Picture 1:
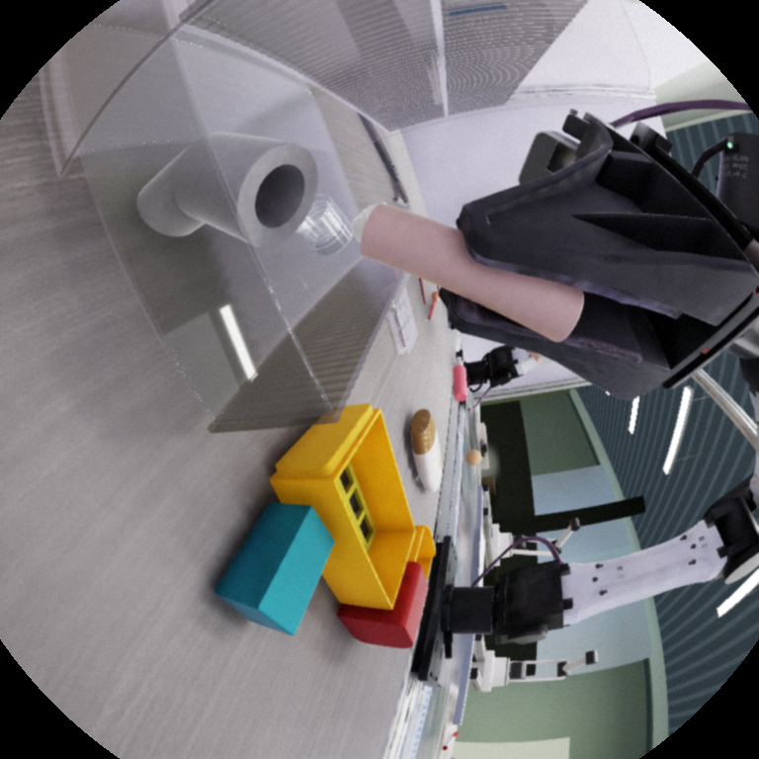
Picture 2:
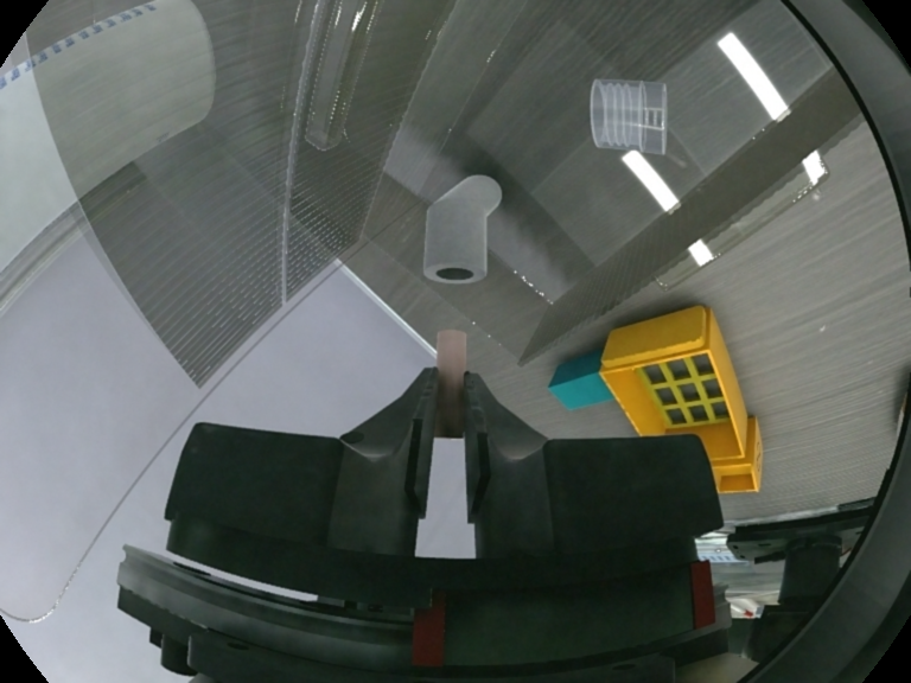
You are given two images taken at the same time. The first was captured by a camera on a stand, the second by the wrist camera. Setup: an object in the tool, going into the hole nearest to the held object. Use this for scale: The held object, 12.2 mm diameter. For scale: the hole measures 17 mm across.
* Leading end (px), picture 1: [373, 230]
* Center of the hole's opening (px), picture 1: [281, 196]
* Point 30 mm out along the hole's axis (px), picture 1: [384, 237]
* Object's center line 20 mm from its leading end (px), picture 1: [464, 264]
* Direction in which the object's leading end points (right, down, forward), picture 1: [-0.90, -0.41, 0.12]
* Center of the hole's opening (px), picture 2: [454, 274]
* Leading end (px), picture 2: [451, 334]
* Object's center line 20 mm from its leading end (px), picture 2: [450, 380]
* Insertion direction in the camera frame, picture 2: [0.03, -0.99, 0.15]
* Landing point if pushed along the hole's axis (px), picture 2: [453, 274]
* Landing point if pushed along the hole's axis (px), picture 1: [282, 194]

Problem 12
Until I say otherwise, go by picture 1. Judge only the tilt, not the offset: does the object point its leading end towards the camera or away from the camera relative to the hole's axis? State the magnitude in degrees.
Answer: 6° towards

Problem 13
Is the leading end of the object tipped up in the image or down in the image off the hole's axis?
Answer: Down

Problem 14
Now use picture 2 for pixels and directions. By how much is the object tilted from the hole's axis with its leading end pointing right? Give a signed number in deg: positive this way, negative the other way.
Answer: 0
